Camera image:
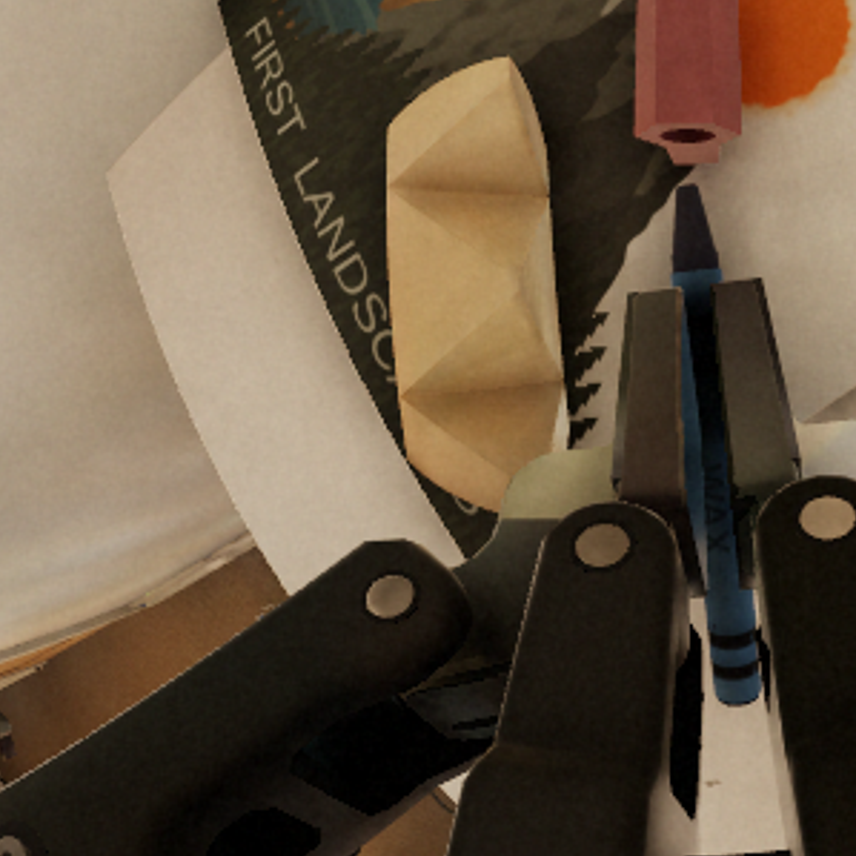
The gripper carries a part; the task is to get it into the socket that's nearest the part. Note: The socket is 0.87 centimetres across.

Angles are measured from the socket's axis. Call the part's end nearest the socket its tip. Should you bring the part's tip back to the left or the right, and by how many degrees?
The right, 6°

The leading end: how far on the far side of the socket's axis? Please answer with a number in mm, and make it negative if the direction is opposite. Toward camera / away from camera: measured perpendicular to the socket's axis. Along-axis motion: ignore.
-1.7
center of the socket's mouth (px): [687, 136]
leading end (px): [686, 185]
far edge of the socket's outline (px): [687, 142]
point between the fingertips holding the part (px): [702, 337]
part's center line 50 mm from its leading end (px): [720, 509]
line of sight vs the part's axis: 81°
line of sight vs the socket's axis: 75°
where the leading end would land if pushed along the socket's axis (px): [686, 133]
